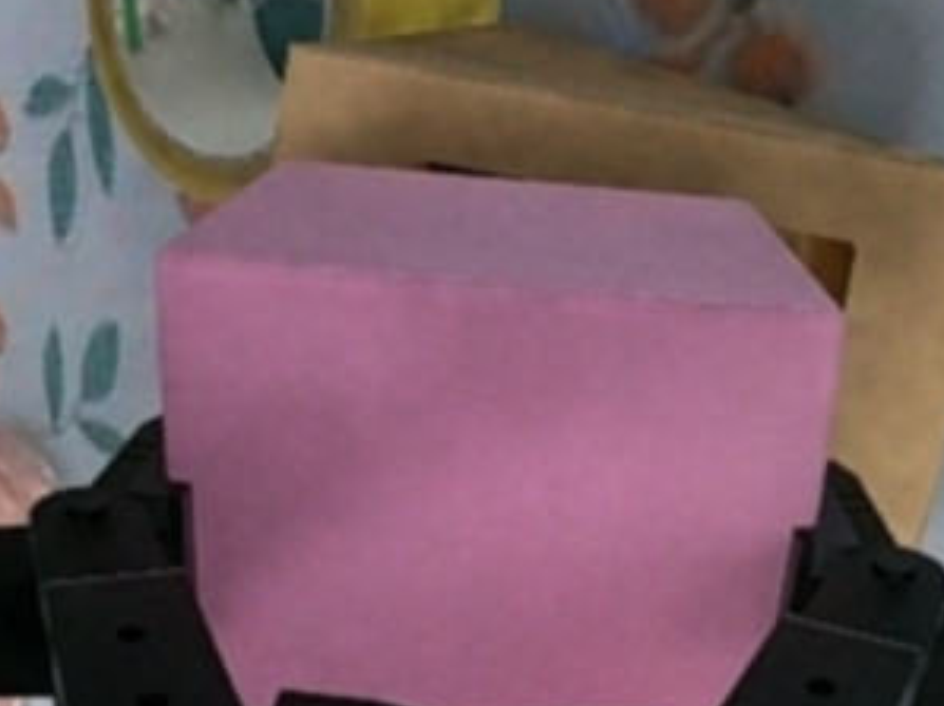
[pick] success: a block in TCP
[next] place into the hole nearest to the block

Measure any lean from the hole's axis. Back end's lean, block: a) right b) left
b
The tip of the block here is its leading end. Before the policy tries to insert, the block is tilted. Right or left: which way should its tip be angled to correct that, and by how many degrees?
Left, 2 degrees
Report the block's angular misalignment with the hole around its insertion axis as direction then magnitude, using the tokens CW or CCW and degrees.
CCW 6
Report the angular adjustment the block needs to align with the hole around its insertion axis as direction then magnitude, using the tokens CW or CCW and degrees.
CW 6
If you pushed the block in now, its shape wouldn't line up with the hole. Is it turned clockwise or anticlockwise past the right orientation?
It's turned anticlockwise past it.
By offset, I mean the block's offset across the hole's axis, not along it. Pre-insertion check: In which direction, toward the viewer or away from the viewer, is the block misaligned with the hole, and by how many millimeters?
Toward the viewer, 7.1 mm
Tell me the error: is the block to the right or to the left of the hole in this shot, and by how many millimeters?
To the left, 15.4 millimeters
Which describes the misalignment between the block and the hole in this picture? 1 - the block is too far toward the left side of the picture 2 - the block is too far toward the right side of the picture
1
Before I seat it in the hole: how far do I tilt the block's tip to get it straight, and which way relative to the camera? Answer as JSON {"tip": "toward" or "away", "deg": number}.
{"tip": "away", "deg": 4}
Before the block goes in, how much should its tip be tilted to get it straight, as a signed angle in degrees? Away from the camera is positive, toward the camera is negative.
+4°
